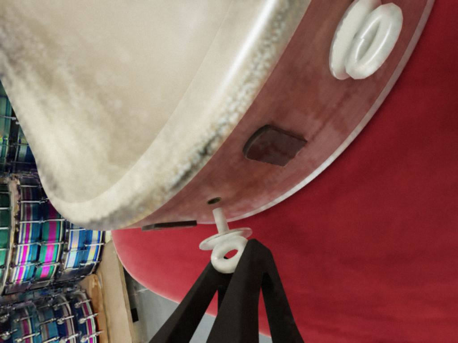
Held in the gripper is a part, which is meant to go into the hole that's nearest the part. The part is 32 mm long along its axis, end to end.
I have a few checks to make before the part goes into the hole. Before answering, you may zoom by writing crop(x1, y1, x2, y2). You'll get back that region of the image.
crop(170, 180, 270, 280)
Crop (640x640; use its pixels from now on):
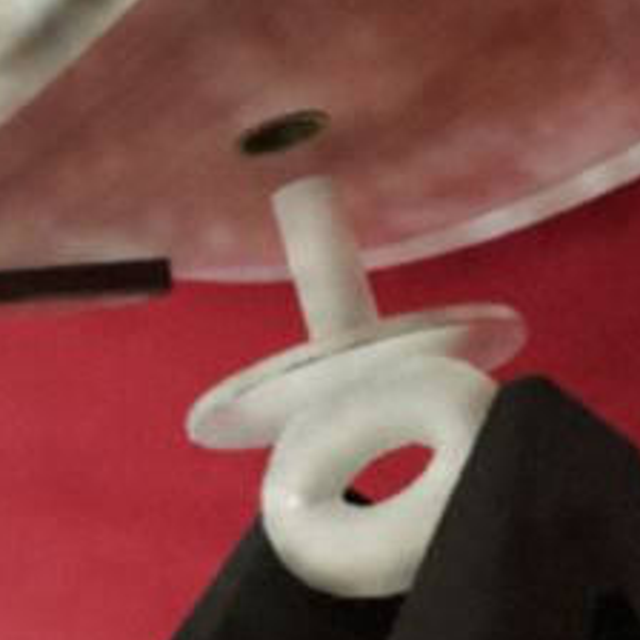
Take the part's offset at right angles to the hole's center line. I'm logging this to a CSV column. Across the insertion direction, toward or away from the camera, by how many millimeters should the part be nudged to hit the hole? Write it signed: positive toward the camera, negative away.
6.7
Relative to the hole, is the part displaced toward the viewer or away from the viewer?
Away from the viewer
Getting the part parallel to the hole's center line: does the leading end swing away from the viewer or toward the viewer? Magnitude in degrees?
3 degrees toward
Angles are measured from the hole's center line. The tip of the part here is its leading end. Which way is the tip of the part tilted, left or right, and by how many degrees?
Right, 2 degrees
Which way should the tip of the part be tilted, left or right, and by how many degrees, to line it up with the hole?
Left, 2 degrees
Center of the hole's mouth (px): x=281, y=137
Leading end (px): x=304, y=190
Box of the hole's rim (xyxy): [243, 120, 319, 154]
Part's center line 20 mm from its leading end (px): x=374, y=431
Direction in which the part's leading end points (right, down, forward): [-0.28, -0.85, 0.44]
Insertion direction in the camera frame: [-0.32, -0.87, 0.38]
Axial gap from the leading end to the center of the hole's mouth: 2.8 mm
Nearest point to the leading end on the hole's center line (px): x=292, y=170
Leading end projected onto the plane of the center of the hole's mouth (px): x=294, y=159
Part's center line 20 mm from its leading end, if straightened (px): x=382, y=431
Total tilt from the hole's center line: 4 degrees
